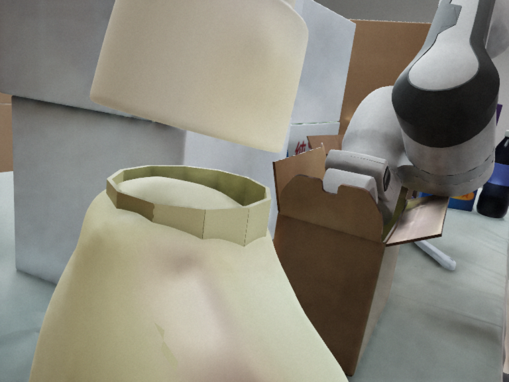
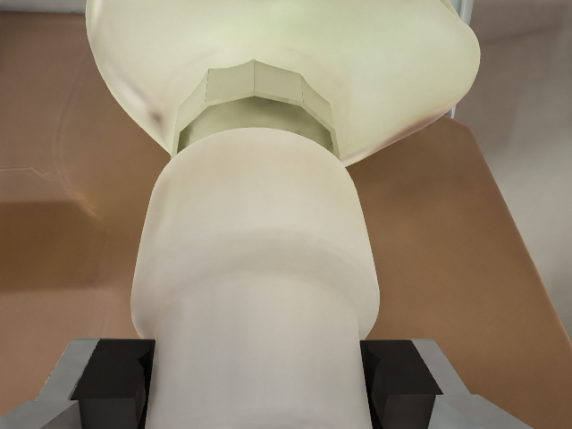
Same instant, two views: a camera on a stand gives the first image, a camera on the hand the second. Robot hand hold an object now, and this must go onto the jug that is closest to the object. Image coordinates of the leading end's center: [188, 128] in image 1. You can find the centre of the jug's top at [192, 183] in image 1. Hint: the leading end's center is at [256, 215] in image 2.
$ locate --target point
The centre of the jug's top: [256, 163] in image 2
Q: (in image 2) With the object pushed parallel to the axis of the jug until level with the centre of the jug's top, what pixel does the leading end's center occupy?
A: [256, 171]
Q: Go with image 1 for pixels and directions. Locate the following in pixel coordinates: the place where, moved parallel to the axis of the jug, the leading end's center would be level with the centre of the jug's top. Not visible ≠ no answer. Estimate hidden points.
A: [183, 184]
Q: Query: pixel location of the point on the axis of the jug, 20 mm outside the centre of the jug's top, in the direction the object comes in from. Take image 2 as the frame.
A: [256, 214]
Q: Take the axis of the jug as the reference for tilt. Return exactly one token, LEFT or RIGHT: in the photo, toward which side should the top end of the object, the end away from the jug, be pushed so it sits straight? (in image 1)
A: LEFT
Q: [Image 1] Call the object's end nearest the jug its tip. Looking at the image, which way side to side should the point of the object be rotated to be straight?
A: Right
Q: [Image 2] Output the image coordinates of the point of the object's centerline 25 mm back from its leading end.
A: [257, 282]
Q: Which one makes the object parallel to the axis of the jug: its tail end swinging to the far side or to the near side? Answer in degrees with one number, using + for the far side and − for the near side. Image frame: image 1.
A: -6
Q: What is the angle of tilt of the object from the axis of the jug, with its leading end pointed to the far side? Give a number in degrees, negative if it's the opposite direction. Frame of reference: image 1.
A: -6
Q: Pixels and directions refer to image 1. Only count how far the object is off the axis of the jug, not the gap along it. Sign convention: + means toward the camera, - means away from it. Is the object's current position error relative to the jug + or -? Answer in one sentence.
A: The error is +.
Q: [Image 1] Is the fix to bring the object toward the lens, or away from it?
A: Away from the lens, 1.9 mm.
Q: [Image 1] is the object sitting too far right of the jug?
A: no
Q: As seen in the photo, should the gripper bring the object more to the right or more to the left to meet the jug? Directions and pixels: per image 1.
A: It should bring it more to the right.
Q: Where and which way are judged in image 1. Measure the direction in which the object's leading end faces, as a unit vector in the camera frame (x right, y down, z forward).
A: [-0.27, 0.96, 0.12]
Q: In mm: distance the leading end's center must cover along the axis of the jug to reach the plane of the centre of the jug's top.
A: 17.6 mm
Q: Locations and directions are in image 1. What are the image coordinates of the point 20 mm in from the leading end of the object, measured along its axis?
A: [205, 62]
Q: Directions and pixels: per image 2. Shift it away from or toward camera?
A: Toward
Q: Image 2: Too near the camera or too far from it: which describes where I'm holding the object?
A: Too far from it.
